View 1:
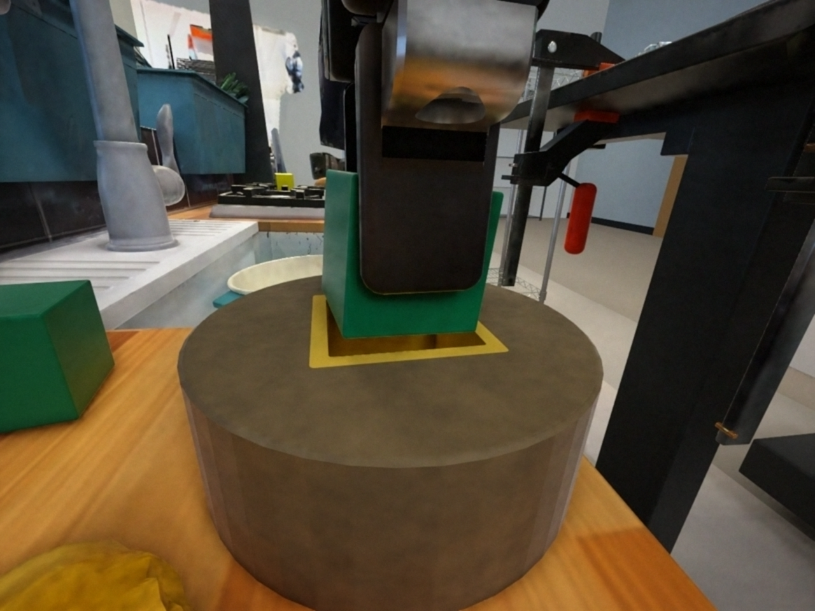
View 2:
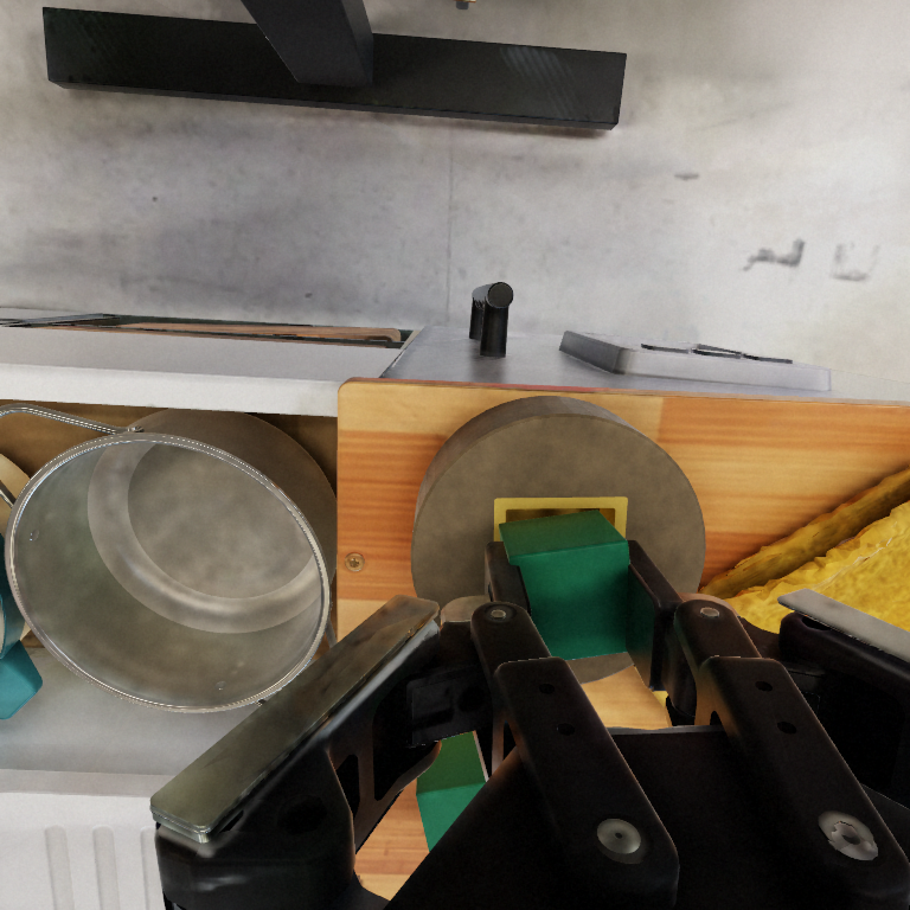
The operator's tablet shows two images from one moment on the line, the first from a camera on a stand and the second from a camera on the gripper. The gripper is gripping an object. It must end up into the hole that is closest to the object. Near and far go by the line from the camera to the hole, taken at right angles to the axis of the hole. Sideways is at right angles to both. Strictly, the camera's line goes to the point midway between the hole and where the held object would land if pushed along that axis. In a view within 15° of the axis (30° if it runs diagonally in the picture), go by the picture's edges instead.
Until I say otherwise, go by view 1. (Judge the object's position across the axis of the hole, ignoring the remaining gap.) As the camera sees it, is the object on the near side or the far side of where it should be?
the far side

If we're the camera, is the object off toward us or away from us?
away from us

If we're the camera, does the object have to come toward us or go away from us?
toward us

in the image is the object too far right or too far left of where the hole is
too far left

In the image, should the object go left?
No

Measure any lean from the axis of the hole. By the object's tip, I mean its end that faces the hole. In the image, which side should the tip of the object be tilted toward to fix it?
Right

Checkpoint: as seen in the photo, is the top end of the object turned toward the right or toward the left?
right

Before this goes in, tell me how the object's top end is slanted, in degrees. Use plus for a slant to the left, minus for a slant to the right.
-5°

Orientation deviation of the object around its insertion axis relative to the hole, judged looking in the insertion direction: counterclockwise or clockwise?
counterclockwise

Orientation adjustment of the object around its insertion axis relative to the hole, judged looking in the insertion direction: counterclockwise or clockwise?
clockwise
